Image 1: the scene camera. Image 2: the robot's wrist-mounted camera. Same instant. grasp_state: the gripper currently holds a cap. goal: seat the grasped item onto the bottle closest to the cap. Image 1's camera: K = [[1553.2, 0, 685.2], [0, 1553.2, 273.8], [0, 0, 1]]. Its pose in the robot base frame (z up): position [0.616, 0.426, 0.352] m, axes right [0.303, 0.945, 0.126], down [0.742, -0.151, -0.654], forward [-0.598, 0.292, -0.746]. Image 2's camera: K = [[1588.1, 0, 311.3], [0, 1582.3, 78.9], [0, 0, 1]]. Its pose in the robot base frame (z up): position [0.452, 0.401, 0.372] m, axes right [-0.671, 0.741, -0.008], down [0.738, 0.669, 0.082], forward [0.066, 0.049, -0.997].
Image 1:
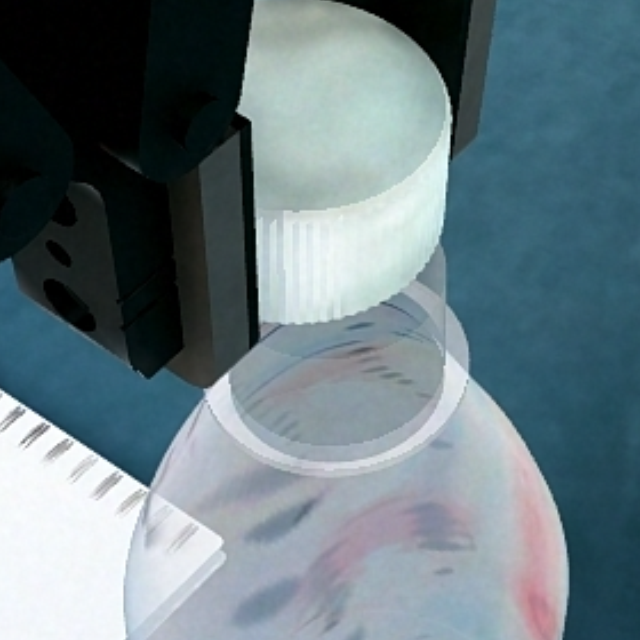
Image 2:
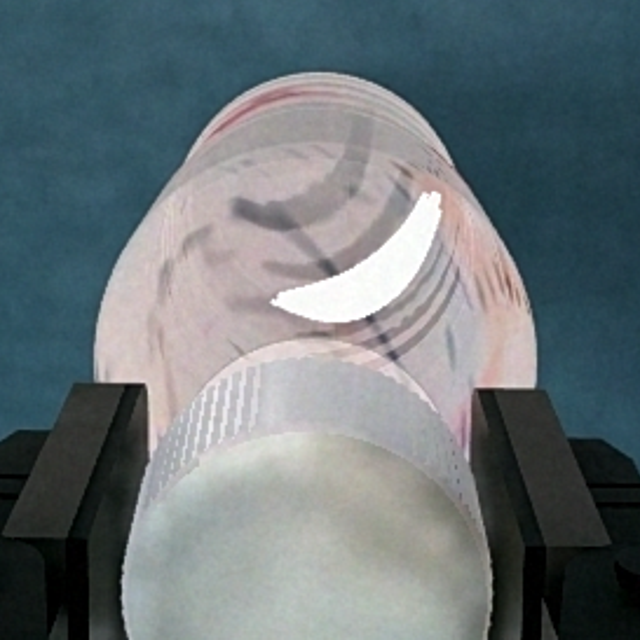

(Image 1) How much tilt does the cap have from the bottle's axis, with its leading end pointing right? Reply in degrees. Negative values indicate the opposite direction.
-3
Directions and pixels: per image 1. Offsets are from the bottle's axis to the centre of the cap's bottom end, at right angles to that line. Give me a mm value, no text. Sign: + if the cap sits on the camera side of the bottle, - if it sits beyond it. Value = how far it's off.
-2.9
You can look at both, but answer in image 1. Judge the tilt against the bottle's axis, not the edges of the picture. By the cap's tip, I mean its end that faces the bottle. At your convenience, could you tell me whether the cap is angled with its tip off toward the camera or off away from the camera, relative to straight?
Away
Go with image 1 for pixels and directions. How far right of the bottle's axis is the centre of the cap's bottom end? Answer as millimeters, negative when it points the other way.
-3.4
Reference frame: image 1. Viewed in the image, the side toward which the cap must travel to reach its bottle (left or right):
Right
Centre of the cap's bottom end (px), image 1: (295, 208)
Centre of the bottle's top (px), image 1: (337, 358)
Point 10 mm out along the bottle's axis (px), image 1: (333, 306)
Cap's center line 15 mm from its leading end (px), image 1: (294, 114)
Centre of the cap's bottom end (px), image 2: (308, 517)
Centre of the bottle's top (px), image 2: (312, 479)
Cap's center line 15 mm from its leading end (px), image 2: (307, 589)
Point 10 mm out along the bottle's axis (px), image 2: (311, 511)
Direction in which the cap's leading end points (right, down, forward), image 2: [0.01, -0.15, 0.99]
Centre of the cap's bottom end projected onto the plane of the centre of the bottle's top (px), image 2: (310, 440)
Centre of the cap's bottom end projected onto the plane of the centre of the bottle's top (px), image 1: (307, 342)
